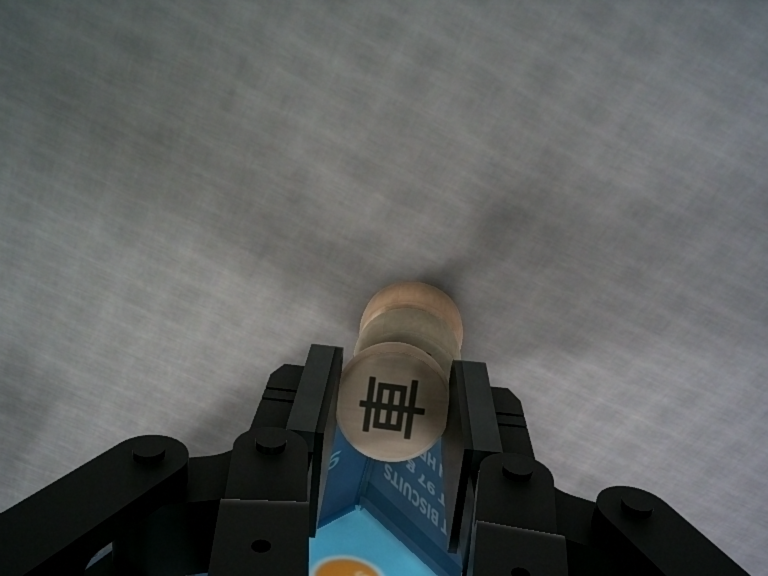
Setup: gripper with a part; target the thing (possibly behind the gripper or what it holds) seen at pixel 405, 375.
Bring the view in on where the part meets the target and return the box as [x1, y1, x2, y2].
[270, 290, 510, 530]
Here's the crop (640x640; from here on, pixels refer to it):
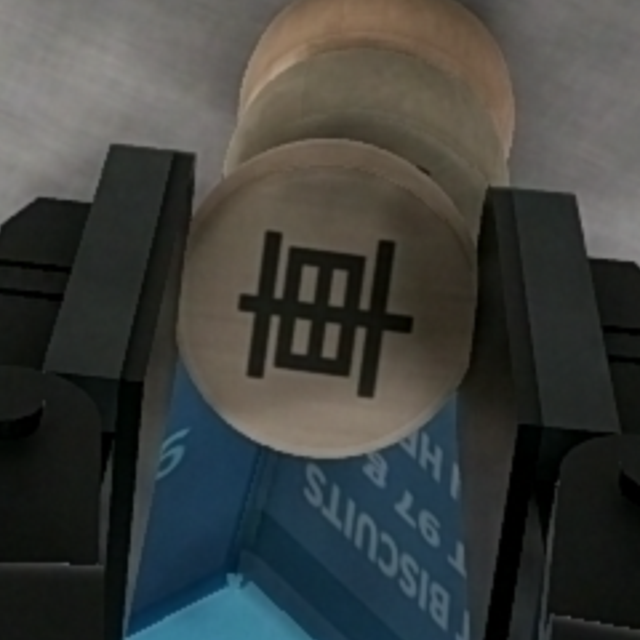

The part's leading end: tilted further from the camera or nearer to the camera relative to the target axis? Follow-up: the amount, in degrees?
further, 26°

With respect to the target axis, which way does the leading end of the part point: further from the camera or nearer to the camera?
further

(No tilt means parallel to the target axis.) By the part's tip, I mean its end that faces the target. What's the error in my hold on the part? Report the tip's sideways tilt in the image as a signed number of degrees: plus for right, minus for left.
-2°

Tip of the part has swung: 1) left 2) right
1

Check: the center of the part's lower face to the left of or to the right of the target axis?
left

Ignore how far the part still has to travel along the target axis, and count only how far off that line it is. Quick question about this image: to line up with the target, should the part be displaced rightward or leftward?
It should be displaced rightward.

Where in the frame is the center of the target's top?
(360, 228)

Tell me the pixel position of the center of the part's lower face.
(327, 279)

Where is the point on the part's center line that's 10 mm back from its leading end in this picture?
(326, 311)

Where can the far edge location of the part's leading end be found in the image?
(309, 420)

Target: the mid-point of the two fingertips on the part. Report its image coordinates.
(327, 314)

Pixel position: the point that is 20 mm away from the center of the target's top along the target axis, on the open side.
(337, 388)

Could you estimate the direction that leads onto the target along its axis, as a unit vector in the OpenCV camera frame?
[0.11, -0.54, 0.83]

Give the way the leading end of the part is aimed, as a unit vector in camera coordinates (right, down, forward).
[0.02, -0.12, 0.99]

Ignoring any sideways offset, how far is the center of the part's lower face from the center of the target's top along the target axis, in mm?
7.7 mm

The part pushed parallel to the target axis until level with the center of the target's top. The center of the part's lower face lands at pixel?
(336, 221)
